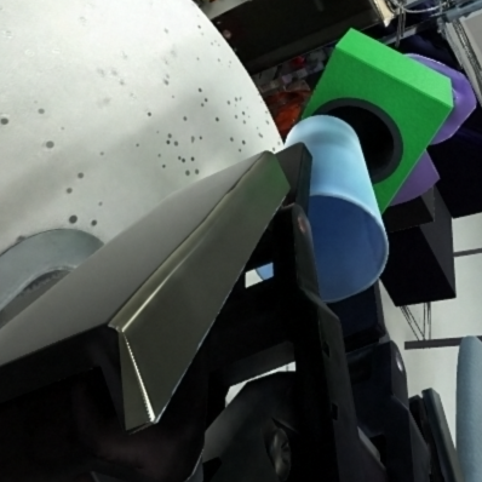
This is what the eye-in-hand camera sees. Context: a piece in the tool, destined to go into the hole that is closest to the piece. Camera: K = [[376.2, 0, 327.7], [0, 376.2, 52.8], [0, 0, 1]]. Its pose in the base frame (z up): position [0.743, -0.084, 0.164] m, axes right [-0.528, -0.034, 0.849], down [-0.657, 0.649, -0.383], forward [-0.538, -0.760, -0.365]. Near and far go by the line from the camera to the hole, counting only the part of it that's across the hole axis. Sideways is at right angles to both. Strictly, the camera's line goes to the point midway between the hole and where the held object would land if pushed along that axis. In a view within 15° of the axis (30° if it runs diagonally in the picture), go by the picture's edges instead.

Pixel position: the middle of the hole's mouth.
[352, 143]
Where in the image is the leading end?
[322, 147]
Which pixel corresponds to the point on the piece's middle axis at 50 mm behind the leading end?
[319, 218]
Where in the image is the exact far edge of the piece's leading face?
[310, 177]
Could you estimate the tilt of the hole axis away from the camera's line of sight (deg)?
33 degrees
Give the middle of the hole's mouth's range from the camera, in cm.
21.1 cm
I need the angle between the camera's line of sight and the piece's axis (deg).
32 degrees
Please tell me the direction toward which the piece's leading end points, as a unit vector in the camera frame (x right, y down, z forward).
[0.01, -0.30, 0.95]
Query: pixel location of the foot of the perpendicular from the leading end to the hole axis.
[346, 158]
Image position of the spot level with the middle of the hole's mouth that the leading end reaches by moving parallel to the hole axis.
[330, 133]
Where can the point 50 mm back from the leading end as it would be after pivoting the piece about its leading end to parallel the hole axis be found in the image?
[287, 215]
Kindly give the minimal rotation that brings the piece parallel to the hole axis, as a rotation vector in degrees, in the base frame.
[-12, 6, -7]
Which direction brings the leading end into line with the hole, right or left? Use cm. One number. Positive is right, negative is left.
1.34
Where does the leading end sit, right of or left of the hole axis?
left
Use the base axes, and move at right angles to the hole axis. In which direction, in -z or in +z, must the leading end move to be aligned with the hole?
+z
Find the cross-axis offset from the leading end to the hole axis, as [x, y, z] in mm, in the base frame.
[-8.8, 4.3, 9.2]
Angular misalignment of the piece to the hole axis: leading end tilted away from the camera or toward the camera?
away
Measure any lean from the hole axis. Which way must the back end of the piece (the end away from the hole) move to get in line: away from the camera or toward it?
Away from the camera
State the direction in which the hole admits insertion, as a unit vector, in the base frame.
[-0.44, -0.90, 0.00]
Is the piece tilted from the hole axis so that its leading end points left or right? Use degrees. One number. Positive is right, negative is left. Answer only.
-14
